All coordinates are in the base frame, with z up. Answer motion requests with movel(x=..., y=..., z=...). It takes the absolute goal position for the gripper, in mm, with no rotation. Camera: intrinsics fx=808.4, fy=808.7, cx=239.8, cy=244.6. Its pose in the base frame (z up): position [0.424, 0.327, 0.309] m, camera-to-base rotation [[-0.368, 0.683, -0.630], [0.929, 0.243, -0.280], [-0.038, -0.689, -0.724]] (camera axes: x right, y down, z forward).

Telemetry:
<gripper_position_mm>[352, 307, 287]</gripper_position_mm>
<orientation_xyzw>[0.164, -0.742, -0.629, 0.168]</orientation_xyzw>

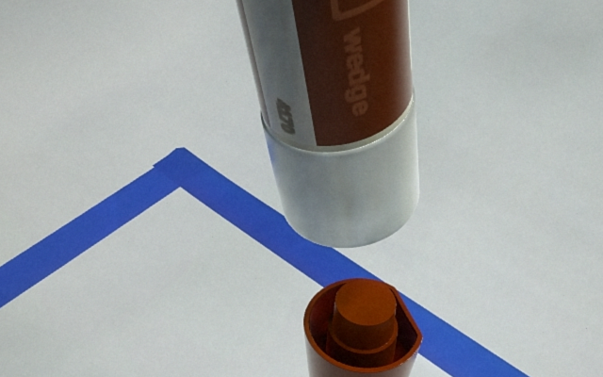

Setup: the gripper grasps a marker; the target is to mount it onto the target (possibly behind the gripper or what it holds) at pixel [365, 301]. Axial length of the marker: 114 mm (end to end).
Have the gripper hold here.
movel(x=352, y=307, z=287)

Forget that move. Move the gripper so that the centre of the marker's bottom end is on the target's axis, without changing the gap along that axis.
movel(x=350, y=310, z=287)

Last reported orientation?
[0.164, -0.742, -0.629, 0.168]
